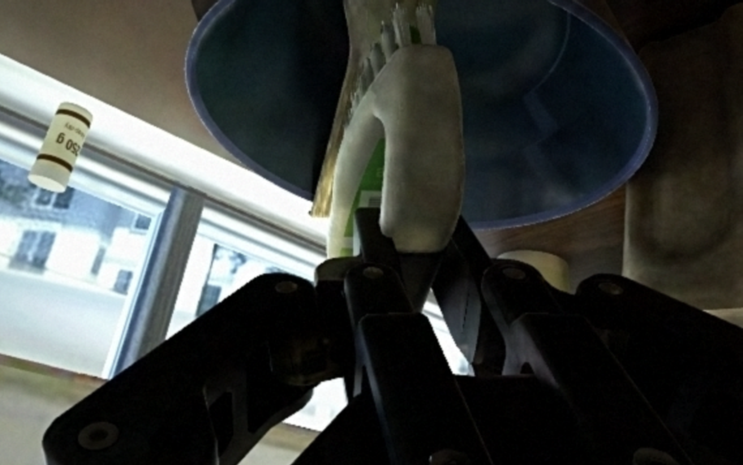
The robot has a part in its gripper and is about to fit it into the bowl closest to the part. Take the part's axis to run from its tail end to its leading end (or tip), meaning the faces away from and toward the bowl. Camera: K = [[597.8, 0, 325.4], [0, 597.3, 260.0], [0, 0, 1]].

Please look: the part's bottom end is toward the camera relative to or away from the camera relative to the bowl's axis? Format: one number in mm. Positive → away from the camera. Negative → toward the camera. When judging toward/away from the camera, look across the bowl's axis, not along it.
-34.0
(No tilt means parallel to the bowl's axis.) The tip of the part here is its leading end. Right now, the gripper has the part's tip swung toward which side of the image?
Left
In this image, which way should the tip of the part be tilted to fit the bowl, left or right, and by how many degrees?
Right, 11.6 degrees
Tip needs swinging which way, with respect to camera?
Toward the camera.
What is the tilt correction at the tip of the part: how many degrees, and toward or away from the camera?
11.2° toward the camera
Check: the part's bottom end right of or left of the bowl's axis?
Left
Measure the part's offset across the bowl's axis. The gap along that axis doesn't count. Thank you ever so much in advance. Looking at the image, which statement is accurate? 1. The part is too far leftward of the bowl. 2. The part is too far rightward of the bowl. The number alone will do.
1
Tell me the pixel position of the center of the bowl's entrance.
x=404, y=139
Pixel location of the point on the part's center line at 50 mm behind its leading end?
x=401, y=248
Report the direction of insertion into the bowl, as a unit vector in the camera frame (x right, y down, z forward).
[0.20, -0.93, 0.31]
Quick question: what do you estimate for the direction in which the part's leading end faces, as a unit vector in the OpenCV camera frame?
[0.00, -0.87, 0.50]
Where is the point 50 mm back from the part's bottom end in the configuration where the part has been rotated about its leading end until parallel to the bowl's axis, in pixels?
x=364, y=259
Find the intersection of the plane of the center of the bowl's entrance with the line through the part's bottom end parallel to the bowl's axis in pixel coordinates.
x=399, y=85
